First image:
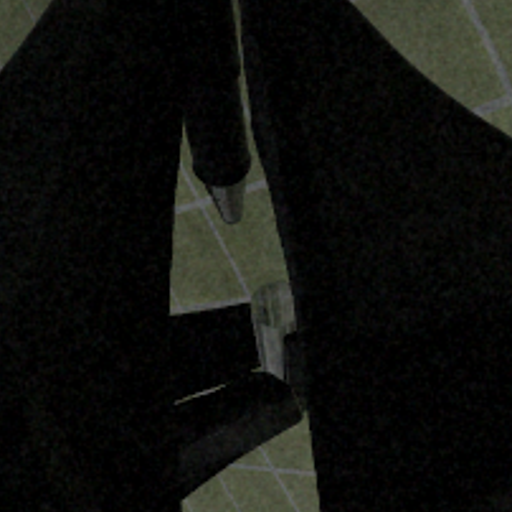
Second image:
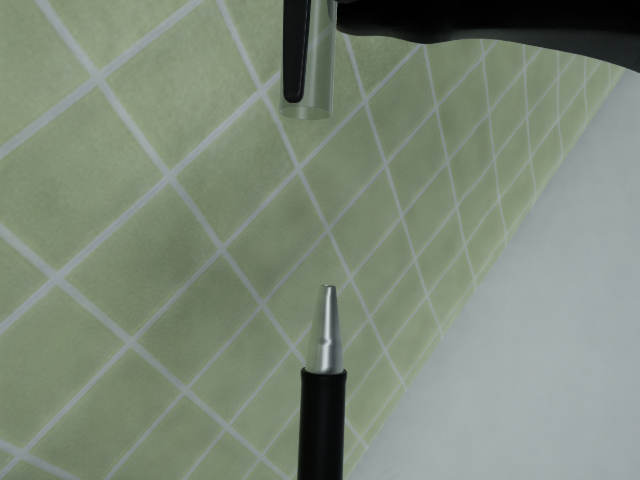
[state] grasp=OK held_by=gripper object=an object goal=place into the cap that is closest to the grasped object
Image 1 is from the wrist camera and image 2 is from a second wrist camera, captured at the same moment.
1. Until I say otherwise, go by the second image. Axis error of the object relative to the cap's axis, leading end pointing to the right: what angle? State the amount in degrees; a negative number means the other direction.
0
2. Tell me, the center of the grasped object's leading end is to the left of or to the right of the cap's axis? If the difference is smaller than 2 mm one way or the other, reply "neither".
Right
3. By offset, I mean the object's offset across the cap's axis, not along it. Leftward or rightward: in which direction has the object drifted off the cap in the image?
Rightward
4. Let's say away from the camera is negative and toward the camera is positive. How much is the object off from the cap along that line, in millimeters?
-1 mm
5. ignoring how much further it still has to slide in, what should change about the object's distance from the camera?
make it closer
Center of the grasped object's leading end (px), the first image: x=232, y=216
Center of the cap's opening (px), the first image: x=277, y=303
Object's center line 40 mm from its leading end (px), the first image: x=202, y=53
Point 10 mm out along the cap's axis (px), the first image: x=274, y=279
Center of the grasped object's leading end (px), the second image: x=327, y=285
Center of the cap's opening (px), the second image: x=305, y=113
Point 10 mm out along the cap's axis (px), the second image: x=302, y=168
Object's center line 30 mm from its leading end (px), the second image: x=320, y=451
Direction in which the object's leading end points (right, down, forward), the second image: [0.04, -1.00, 0.02]
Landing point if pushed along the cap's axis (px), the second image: x=334, y=116
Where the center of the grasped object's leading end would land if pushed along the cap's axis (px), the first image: x=247, y=301
